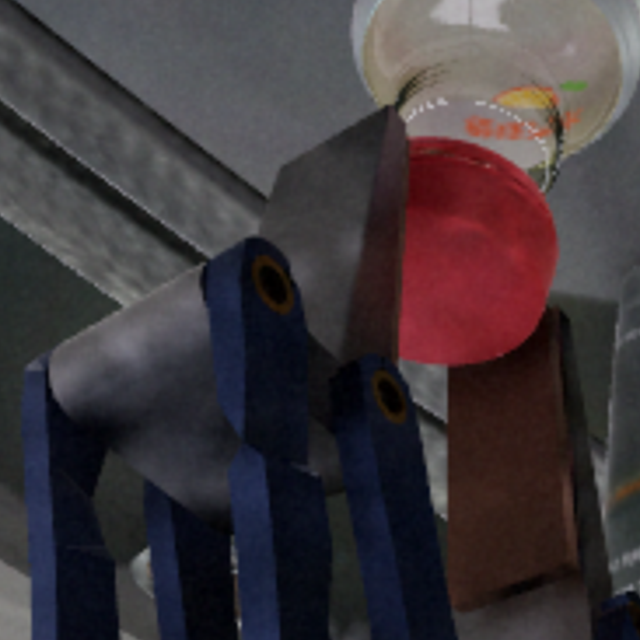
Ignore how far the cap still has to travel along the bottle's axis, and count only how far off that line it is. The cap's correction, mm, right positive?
2.2 mm

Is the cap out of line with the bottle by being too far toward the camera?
No

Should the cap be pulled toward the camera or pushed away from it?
pulled

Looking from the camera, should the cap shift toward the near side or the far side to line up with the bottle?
Near side
